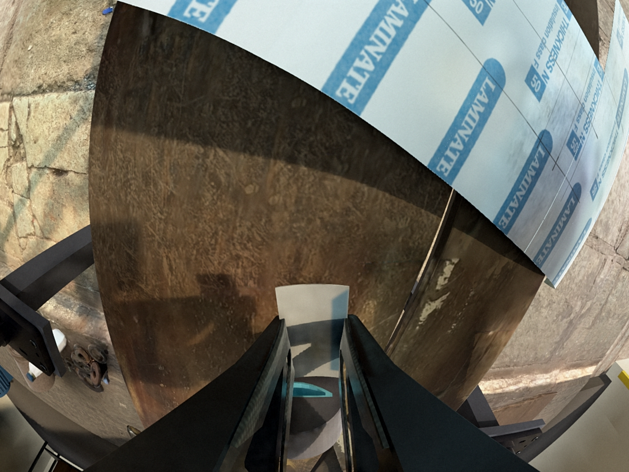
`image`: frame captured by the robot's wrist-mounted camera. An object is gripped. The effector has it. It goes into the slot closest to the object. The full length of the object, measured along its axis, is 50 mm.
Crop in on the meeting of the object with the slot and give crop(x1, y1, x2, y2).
crop(220, 210, 450, 440)
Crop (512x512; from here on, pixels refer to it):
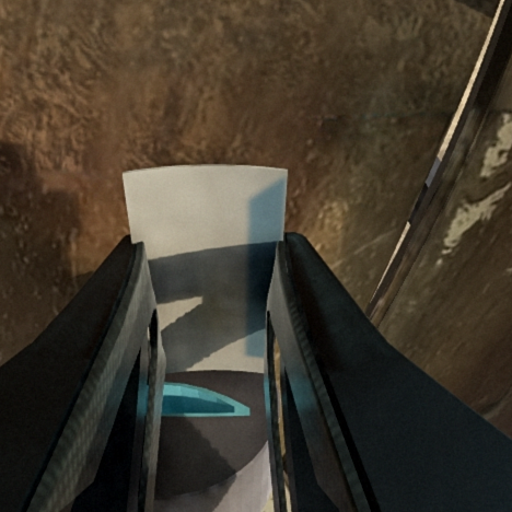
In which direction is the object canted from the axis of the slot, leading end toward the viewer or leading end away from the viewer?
away
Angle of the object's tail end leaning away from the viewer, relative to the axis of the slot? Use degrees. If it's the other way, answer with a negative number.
-6.3
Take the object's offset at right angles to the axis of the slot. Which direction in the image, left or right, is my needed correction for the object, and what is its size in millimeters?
Left, 10.1 mm
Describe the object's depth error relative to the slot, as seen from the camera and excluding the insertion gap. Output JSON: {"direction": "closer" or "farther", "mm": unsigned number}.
{"direction": "farther", "mm": 2.1}
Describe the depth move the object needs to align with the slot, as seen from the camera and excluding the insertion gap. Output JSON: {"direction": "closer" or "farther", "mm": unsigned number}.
{"direction": "closer", "mm": 2.1}
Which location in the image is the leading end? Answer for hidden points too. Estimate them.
(212, 372)
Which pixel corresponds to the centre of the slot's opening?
(161, 398)
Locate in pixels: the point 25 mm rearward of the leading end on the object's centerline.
(209, 288)
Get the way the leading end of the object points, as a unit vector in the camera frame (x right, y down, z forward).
[0.02, 0.89, 0.46]
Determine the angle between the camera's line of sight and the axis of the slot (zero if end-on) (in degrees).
37.5
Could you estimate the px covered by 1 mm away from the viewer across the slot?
4.0
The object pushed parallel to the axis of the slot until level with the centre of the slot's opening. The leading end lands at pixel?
(213, 386)
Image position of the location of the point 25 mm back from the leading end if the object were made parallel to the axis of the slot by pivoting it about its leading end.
(208, 277)
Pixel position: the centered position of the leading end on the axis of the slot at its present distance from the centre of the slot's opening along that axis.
(159, 384)
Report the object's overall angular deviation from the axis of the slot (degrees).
6.3
